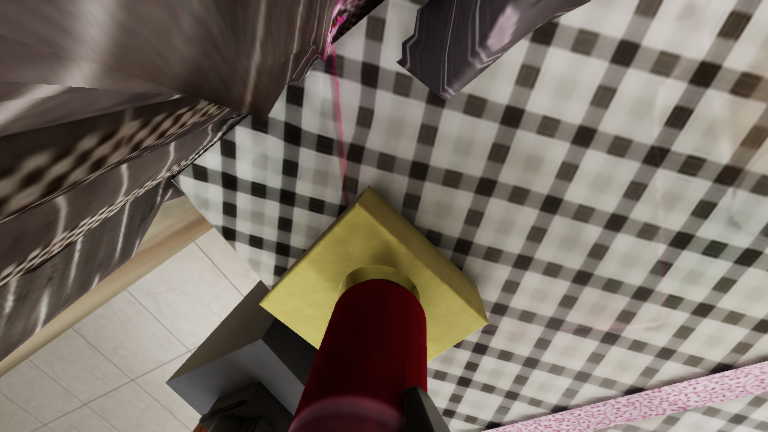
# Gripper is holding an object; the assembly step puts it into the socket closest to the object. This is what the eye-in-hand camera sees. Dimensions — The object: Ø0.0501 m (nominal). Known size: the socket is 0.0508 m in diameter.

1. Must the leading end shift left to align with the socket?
yes
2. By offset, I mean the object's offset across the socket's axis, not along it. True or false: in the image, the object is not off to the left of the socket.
True
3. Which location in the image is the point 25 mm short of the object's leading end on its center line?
(375, 345)
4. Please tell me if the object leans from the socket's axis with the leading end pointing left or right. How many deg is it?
0 degrees
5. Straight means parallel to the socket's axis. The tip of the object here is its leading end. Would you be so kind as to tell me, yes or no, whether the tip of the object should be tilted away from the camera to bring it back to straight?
No
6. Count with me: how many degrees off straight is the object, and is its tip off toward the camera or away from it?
8 degrees, away from the camera.
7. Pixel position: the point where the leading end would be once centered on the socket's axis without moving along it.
(375, 317)
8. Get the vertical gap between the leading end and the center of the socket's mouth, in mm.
13.8
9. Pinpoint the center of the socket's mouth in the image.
(378, 301)
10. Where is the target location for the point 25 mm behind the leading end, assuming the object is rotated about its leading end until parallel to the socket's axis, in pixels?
(373, 351)
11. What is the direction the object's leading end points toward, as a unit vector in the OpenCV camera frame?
[0.09, -0.22, 0.97]
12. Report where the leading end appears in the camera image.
(380, 314)
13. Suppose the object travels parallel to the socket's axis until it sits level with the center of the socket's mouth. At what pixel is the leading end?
(383, 298)
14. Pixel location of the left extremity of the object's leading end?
(341, 306)
